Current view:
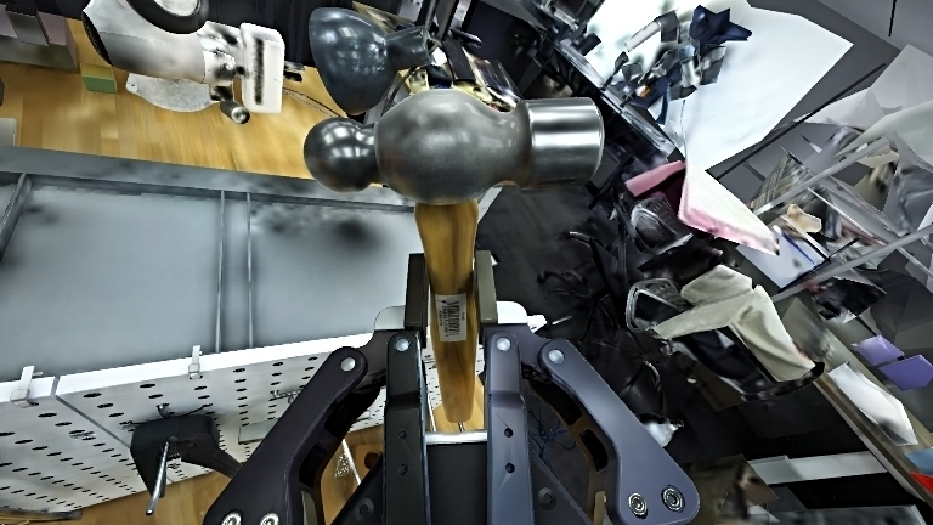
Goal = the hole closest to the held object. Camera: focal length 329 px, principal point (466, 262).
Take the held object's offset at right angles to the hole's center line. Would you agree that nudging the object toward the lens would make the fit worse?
No

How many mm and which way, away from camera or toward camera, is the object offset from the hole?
4 mm away from the camera.

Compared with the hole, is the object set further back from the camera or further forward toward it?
Further back

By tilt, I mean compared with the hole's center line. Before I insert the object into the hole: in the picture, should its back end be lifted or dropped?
Dropped

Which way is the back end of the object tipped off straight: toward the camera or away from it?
The back end is tipped toward the camera.

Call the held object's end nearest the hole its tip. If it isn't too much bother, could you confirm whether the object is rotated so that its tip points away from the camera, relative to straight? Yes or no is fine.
Yes

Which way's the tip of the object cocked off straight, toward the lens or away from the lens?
Away

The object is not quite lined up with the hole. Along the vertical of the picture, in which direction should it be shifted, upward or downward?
Upward

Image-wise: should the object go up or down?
Up

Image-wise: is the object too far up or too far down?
Too far down
